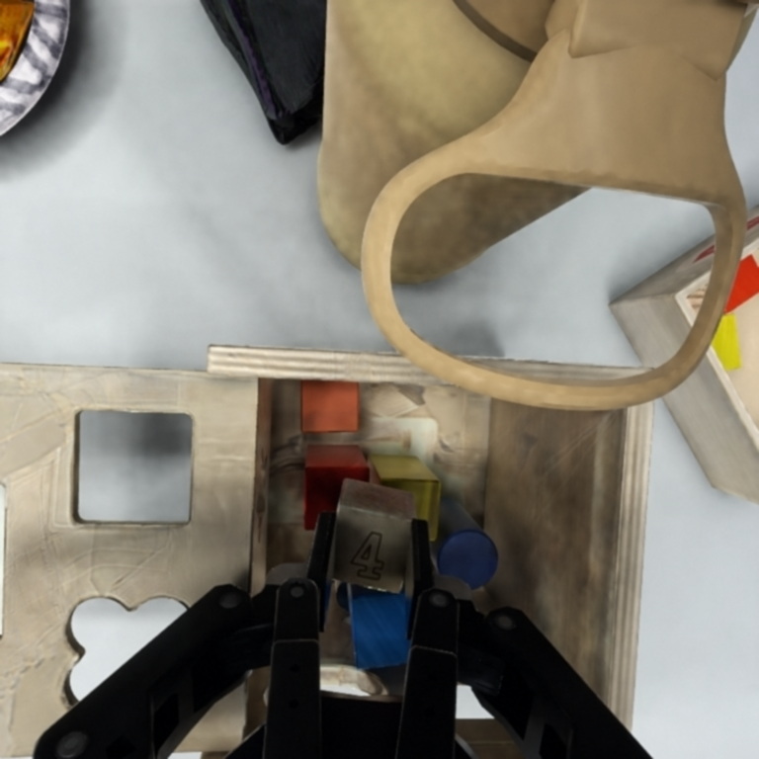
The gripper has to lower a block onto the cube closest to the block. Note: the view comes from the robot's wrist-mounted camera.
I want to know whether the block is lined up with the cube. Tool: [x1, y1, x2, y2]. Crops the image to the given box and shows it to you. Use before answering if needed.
[270, 370, 480, 580]
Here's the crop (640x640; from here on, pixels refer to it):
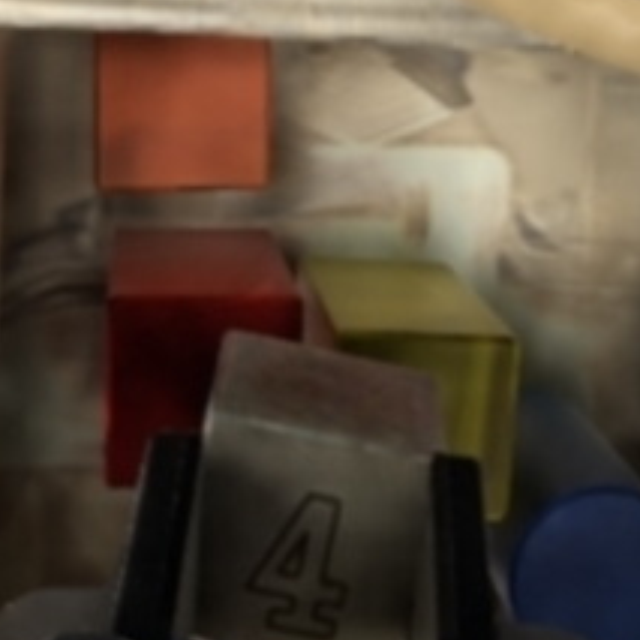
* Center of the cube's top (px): [204, 393]

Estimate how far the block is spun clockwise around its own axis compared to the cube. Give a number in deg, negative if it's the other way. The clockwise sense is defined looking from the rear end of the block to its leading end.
+11

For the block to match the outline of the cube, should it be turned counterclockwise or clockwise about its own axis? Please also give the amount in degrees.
Counterclockwise, 11°
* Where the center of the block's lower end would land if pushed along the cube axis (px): [295, 407]
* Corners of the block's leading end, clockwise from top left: [226, 326], [439, 372], [389, 569], [181, 525]
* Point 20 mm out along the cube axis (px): [210, 434]
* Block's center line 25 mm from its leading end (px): [305, 538]
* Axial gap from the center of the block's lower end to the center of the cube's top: 20 mm
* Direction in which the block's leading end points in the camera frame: [0.00, -0.18, 0.98]

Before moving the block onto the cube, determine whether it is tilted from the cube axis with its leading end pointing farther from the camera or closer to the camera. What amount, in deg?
Closer, 5°

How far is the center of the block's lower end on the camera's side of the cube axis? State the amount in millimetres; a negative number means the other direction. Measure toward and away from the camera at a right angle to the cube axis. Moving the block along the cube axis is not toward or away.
-6

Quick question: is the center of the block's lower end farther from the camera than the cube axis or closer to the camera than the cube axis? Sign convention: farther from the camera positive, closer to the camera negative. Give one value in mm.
+6
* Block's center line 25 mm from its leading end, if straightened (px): [330, 514]
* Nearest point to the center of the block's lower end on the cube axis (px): [210, 434]
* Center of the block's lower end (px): [309, 449]

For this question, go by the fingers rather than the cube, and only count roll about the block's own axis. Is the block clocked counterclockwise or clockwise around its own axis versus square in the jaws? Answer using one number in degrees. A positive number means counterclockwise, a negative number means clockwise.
-8
